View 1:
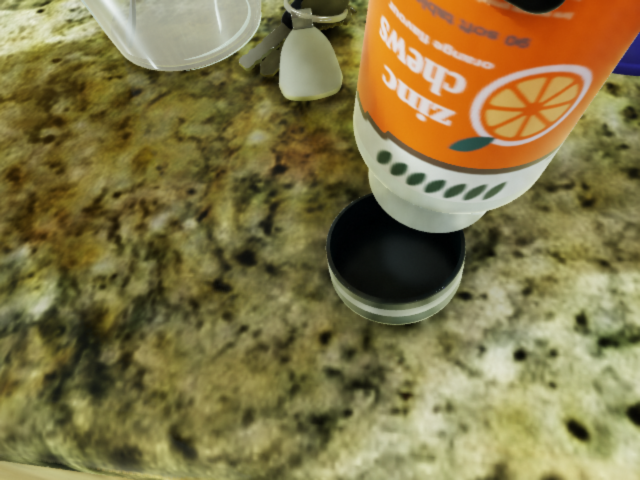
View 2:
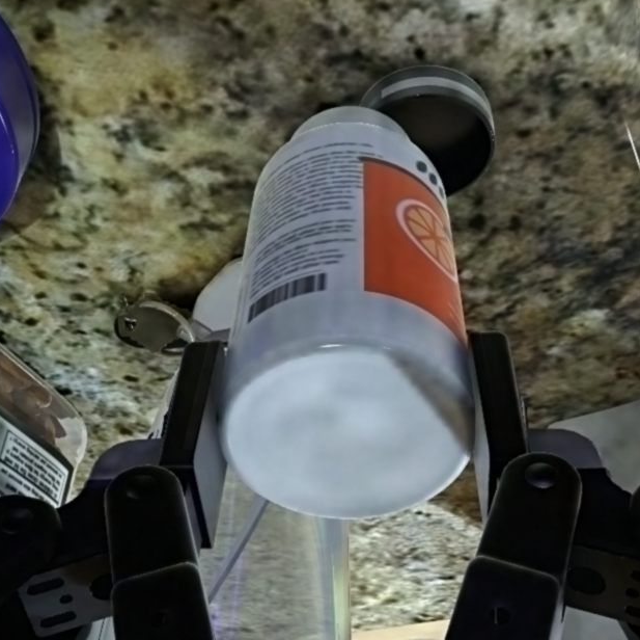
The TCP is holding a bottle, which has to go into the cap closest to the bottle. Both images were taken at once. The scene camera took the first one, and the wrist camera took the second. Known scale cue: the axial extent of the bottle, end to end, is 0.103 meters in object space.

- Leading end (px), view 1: (431, 177)
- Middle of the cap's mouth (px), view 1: (394, 242)
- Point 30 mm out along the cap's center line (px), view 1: (392, 172)
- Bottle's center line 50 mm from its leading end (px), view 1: (481, 46)
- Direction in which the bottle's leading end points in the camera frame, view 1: [-0.04, 0.46, 0.89]
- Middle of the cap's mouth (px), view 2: (424, 151)
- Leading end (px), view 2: (350, 166)
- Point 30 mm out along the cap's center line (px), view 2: (428, 226)
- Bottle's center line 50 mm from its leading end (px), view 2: (348, 273)
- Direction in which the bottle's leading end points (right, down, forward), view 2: [0.03, -0.63, 0.78]
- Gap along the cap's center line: 6.7 mm
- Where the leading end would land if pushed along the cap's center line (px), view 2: (350, 150)
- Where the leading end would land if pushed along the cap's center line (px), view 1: (430, 192)

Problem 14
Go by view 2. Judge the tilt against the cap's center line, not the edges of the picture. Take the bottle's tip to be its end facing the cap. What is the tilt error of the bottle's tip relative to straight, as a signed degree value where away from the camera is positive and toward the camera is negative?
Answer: +12°

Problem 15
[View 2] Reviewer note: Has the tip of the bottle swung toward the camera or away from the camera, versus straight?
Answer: The tip has swung 12° away from the camera.

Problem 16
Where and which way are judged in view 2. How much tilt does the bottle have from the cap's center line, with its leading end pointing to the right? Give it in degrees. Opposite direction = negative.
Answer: -1

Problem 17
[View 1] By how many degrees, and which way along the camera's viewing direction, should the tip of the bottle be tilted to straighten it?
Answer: 6° toward the camera

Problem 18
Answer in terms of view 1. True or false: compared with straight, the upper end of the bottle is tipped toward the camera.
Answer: True
